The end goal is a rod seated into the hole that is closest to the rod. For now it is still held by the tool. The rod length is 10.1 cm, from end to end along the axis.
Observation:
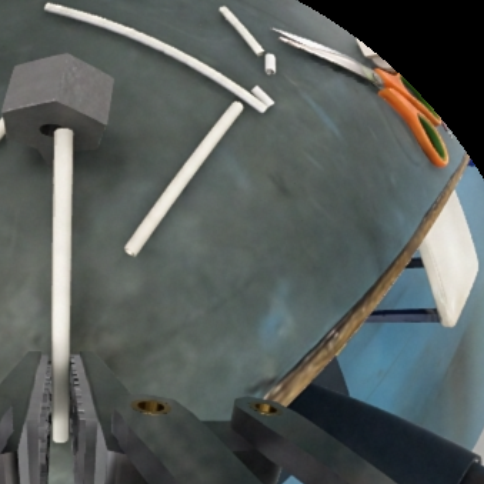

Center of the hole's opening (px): (52, 130)
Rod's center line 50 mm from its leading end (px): (61, 287)
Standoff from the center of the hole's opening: 2 mm
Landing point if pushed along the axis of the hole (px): (64, 127)
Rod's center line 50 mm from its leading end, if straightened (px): (38, 285)
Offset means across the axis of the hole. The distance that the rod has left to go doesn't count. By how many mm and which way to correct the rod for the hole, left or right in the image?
3 mm left
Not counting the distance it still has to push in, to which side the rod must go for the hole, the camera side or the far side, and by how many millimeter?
To the far side, 3 mm.
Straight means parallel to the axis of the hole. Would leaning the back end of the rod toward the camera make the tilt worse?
No
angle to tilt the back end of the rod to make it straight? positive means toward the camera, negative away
+7°
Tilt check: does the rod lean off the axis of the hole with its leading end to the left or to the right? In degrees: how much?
Left, 8°
